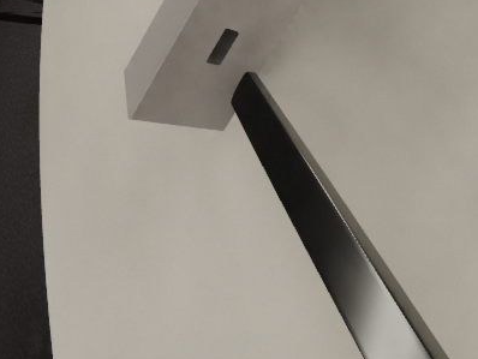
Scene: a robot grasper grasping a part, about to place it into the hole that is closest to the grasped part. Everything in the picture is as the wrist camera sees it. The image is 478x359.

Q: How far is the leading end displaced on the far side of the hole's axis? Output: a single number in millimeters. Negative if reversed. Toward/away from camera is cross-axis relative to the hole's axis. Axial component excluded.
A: 2.6

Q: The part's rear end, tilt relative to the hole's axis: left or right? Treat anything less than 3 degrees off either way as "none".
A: Right
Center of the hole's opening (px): [222, 47]
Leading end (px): [242, 86]
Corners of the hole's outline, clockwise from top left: [225, 27], [239, 32], [219, 65], [205, 62]
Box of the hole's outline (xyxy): [205, 27, 239, 65]
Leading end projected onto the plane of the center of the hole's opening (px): [225, 52]
